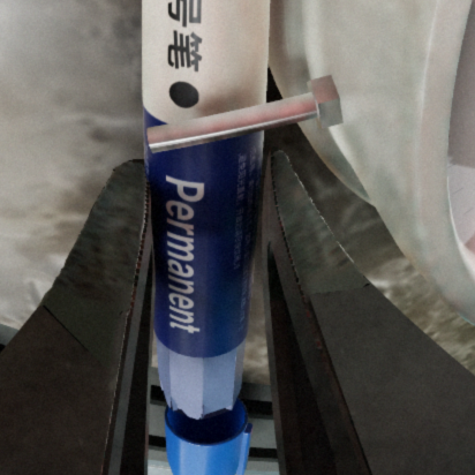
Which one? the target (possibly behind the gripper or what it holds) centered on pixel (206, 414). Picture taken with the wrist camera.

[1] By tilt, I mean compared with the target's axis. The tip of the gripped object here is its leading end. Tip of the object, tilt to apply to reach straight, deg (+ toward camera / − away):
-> 3°
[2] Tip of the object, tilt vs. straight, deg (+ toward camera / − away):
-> -3°
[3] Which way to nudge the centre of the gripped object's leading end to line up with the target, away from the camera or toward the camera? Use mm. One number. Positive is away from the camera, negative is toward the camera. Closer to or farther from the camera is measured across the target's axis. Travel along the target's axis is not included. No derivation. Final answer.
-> 1.7
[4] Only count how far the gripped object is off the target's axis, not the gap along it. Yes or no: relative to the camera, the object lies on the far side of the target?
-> No
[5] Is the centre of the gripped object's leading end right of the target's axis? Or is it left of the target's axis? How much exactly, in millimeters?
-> 1.5 mm left
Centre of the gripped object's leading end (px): (201, 389)
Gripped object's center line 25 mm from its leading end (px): (201, 330)
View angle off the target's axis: 33 degrees
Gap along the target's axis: 14.2 mm
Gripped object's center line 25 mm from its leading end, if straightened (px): (203, 325)
